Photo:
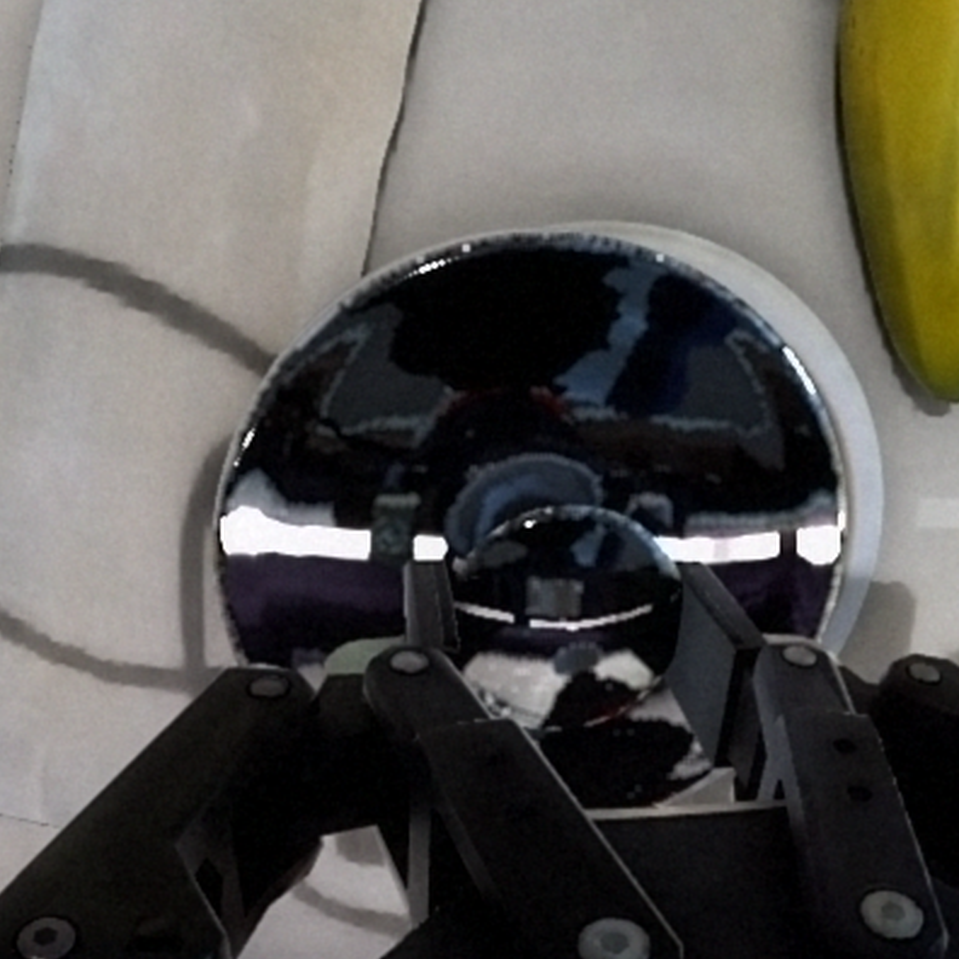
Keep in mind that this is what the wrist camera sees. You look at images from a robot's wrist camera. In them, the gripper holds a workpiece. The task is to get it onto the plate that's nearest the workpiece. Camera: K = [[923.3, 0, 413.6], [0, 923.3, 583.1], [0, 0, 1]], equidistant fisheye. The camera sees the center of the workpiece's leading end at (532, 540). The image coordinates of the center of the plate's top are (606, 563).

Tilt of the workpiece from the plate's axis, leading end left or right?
right
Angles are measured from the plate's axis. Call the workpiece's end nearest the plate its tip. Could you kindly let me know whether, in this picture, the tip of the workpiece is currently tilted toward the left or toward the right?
The tip is tilted toward the right.
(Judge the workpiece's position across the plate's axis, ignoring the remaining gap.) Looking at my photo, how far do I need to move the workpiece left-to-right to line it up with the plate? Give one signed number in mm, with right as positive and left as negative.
+19.2 mm
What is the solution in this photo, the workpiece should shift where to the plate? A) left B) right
B
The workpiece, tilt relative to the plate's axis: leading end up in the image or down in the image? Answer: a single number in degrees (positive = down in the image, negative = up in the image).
-1
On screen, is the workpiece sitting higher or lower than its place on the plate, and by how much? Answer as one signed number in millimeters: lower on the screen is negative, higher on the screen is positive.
+8.4 mm
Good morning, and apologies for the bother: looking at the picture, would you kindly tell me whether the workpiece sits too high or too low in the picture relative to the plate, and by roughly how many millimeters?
Too high, by 8.4 mm
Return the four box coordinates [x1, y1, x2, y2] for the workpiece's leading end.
[224, 230, 815, 792]
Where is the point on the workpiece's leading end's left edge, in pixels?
(225, 543)
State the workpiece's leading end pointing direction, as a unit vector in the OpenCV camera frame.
[-0.02, -0.39, 0.92]
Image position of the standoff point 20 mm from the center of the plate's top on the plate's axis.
(635, 598)
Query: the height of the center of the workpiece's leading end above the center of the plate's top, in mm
6.1 mm
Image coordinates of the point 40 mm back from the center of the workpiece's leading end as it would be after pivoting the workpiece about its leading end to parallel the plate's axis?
(583, 617)
